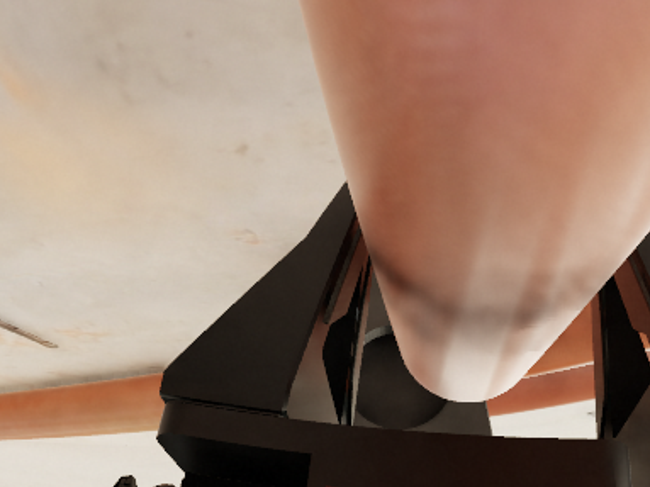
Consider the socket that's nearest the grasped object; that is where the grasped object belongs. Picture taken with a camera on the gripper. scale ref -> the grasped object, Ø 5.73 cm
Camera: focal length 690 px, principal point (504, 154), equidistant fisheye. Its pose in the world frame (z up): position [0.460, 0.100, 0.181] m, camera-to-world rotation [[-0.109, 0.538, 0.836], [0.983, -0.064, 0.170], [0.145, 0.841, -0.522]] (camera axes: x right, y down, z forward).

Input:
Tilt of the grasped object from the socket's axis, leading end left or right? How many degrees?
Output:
1 deg right

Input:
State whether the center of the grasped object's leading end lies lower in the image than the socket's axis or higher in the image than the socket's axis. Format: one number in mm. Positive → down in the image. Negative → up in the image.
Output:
6.2

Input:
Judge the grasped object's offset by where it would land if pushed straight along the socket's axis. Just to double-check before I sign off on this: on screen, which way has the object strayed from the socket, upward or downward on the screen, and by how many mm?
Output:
Downward, 6.2 mm

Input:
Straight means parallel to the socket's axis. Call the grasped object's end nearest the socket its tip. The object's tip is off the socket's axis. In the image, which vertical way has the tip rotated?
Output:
Up

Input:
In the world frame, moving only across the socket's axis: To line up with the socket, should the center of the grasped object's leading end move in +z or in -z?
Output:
-z

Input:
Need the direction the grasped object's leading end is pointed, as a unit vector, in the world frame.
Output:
[0.99, 0.04, -0.12]

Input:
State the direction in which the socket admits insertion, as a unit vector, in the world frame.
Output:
[1.00, -0.01, 0.00]

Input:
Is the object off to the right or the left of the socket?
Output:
It's off to the right.

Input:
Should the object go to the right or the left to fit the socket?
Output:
It should go to the left.

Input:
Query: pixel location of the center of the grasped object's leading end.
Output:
(467, 334)

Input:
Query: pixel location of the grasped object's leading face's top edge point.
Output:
(469, 268)

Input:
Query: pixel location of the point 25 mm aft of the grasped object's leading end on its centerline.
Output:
(470, 321)

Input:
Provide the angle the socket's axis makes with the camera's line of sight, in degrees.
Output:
14

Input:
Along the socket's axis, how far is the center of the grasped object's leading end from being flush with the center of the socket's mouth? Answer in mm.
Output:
Can't tell exactly from nearly end-on: about 92 to 132 mm. A look from the side would help.

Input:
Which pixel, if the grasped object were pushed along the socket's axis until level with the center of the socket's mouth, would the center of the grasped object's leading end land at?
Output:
(454, 389)

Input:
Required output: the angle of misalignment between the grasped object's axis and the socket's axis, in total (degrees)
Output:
7
